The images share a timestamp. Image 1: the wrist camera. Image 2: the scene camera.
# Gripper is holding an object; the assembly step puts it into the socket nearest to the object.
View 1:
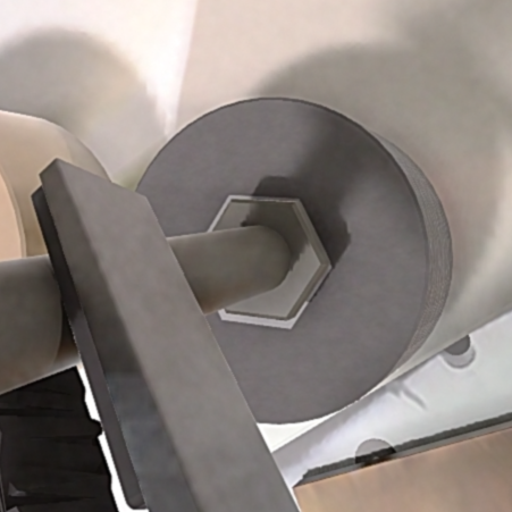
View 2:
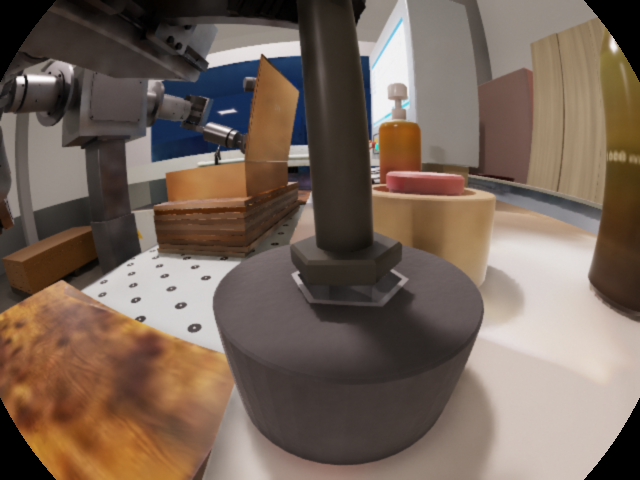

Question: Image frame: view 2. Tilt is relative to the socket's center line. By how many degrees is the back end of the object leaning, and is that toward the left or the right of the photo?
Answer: 3°, toward the left.

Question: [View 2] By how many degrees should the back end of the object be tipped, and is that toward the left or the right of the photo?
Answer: 3°, toward the right.

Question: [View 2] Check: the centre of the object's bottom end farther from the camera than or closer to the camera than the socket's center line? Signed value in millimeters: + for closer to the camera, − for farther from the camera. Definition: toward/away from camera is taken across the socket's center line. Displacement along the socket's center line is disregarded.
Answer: 4.8

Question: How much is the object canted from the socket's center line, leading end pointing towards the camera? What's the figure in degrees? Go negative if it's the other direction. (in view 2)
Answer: 0

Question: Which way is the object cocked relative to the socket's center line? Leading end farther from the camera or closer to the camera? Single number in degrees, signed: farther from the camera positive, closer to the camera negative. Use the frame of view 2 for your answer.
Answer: 0

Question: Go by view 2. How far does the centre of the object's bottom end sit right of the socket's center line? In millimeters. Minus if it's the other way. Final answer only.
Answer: -1.2

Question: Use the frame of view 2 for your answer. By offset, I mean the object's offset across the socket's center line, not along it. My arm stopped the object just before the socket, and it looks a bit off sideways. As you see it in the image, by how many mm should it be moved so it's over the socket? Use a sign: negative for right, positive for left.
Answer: -1.2 mm
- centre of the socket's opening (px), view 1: x=259, y=260
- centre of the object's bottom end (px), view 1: x=267, y=256
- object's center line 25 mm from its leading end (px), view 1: x=231, y=265
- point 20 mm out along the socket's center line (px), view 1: x=230, y=262
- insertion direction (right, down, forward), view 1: [0.45, 0.00, 0.89]
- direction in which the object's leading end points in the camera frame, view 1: [0.43, -0.05, 0.90]
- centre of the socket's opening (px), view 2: x=349, y=277
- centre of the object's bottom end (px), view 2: x=345, y=264
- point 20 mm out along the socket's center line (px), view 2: x=350, y=218
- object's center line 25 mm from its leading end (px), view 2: x=341, y=181
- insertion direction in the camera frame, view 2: [0.02, 0.96, 0.30]
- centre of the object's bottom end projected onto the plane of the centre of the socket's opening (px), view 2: x=345, y=283
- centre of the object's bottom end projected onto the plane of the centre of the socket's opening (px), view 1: x=276, y=256
